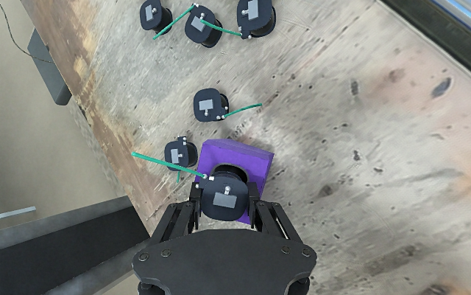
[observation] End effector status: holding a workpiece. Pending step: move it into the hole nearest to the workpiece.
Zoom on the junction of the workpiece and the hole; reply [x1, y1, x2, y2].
[190, 130, 290, 230]
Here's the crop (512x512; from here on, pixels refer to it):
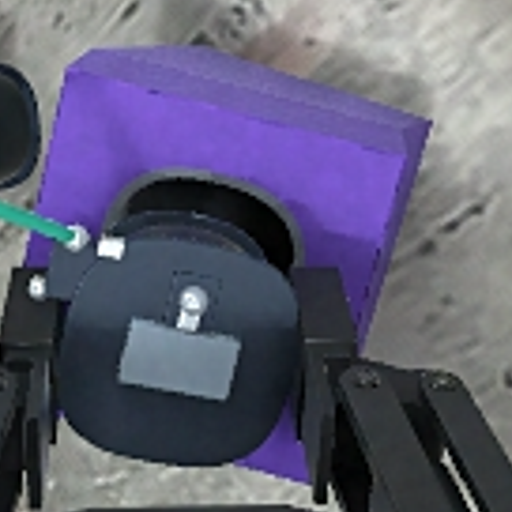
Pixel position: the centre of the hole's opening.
(197, 271)
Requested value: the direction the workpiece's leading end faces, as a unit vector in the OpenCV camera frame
[-0.08, -0.19, 0.98]
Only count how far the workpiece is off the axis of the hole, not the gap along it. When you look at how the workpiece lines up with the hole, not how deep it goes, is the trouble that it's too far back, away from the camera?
Yes
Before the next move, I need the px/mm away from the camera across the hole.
5.5
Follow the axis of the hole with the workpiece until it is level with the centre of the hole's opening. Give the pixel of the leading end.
(179, 289)
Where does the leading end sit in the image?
(175, 301)
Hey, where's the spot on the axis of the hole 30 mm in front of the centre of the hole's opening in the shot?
(172, 345)
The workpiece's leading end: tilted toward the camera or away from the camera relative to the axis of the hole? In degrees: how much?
Away, 4 degrees
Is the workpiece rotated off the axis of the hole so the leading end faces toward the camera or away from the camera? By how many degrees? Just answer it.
Away, 4 degrees
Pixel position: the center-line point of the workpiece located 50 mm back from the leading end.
(186, 455)
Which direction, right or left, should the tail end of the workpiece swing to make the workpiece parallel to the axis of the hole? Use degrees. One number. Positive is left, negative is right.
9
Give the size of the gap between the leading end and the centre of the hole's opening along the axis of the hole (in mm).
6 mm
